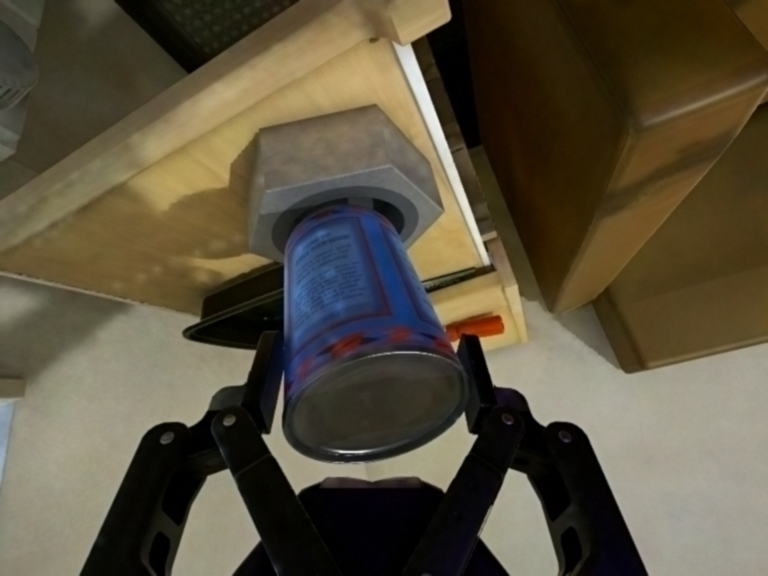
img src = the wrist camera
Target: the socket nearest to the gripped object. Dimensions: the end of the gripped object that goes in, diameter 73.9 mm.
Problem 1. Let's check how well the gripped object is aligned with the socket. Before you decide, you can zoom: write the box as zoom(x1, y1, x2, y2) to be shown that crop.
zoom(150, 160, 550, 560)
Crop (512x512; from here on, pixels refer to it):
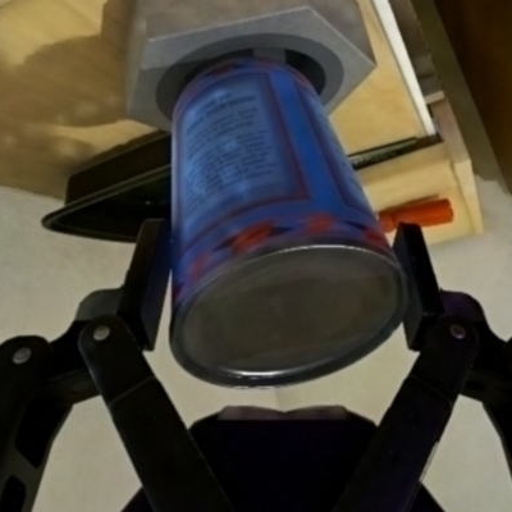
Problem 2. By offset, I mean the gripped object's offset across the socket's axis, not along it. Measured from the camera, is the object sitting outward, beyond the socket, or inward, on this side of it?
Inward
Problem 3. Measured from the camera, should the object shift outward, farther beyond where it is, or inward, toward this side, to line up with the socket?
Outward
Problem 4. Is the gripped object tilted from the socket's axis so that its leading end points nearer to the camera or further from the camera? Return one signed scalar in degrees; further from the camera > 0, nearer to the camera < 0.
+29.1
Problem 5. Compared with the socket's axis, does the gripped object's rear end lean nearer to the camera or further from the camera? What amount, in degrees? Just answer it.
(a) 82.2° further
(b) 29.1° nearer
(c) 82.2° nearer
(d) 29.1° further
b
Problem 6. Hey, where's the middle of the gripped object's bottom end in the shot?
(249, 124)
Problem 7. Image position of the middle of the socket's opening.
(252, 93)
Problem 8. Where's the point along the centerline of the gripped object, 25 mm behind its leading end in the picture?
(256, 155)
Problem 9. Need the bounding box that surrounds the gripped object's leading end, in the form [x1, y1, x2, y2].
[172, 56, 320, 181]
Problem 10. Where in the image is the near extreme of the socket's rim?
(245, 48)
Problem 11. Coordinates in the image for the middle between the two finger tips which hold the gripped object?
(282, 214)
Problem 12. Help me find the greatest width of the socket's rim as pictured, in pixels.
151
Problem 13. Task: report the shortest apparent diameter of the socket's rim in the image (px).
78
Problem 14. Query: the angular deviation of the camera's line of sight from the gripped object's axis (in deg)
34.4
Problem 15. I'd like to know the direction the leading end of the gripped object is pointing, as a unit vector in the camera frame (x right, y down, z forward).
[-0.21, -0.62, 0.76]
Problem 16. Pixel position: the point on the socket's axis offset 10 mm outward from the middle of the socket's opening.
(255, 110)
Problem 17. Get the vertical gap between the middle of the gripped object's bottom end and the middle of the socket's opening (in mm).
21.5
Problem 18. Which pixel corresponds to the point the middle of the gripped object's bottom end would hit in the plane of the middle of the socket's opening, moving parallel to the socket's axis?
(242, 87)
